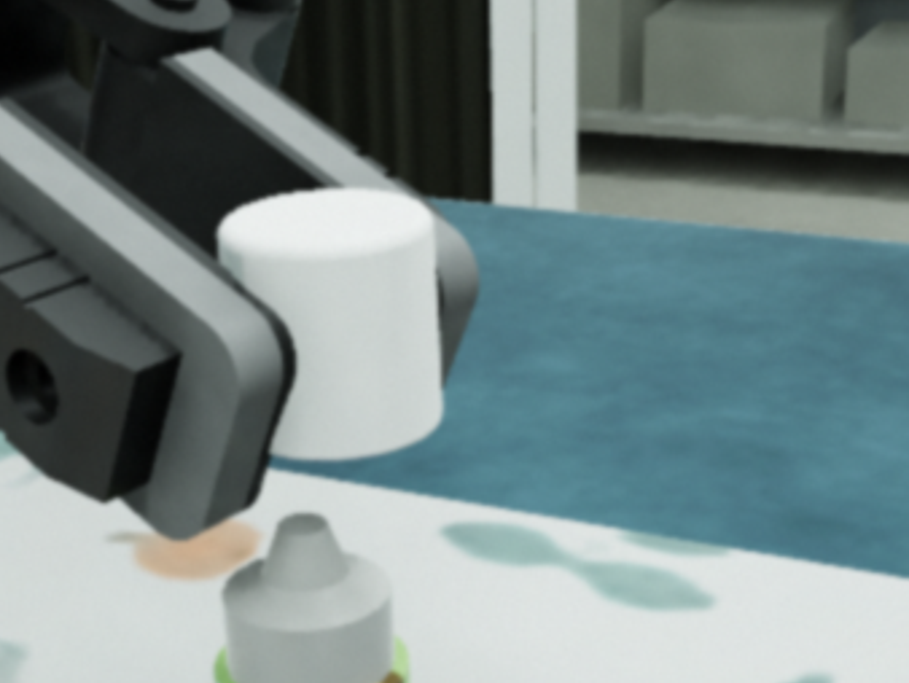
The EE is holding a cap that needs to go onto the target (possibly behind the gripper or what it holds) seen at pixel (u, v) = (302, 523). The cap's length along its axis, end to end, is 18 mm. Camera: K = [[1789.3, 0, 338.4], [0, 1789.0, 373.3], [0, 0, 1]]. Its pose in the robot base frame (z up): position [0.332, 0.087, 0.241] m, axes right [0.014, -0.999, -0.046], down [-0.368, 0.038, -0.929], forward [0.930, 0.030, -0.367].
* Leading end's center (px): (338, 420)
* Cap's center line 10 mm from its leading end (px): (330, 310)
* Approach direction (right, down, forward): [0.05, 0.93, 0.37]
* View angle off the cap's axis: 68 degrees
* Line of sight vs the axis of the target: 64 degrees
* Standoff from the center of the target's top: 0.0099 m
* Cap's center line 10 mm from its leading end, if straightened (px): (332, 310)
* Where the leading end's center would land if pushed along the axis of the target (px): (343, 524)
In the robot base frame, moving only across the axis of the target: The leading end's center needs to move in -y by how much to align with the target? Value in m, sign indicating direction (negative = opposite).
-0.0036
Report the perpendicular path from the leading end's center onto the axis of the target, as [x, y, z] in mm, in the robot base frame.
[0.4, 3.6, 0.0]
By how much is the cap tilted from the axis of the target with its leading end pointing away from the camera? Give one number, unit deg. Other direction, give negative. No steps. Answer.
-1
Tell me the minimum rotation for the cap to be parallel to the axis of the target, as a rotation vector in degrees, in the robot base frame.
[1, -1, 0]
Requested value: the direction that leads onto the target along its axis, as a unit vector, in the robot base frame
[0.00, 0.00, -1.00]
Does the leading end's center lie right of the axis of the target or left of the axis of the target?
Right
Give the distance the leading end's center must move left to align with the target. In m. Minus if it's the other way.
0.0036
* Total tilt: 1 degree
